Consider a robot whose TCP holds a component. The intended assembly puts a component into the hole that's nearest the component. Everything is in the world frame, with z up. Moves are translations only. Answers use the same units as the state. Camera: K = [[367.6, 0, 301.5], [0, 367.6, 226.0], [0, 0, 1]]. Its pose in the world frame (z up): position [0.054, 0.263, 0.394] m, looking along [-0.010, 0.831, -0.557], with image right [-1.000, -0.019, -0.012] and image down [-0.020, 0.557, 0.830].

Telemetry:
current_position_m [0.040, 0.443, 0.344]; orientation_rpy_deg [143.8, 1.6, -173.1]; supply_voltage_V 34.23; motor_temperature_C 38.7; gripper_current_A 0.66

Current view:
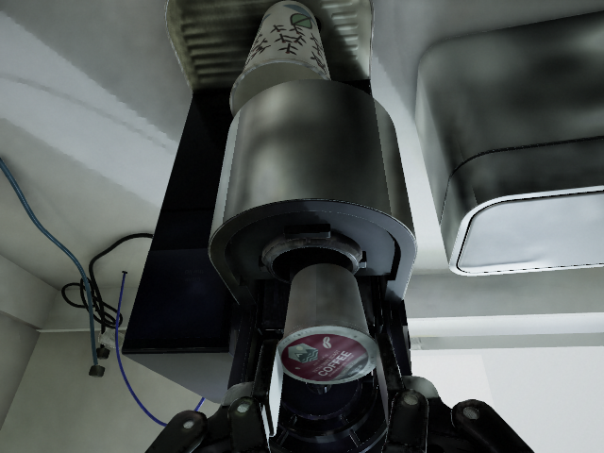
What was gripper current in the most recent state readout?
0.66 A

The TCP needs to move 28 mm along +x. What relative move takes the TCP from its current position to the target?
[0.028, 0.000, 0.000]

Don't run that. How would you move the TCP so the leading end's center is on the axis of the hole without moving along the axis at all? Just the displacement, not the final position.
[0.007, -0.003, 0.000]
